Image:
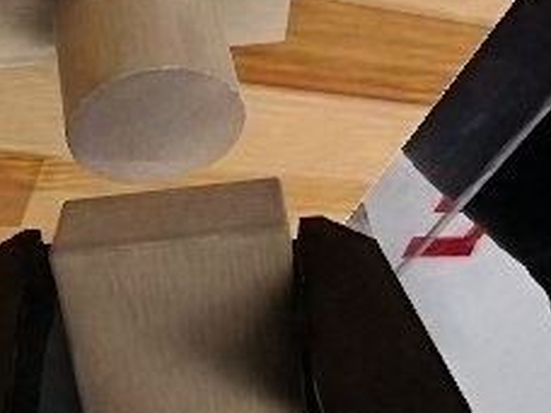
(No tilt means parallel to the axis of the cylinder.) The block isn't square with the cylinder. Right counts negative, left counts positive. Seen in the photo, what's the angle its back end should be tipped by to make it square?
-6.5°
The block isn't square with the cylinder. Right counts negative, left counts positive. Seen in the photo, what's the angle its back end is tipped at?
6.5°
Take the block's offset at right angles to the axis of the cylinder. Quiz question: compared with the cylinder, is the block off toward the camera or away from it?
Toward it
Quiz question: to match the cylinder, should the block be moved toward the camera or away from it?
Away from it
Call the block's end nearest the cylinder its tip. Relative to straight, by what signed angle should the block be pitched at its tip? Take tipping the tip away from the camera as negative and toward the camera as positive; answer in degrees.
+29.3°
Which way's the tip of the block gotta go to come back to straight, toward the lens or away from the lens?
Toward
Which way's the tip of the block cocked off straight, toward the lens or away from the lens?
Away
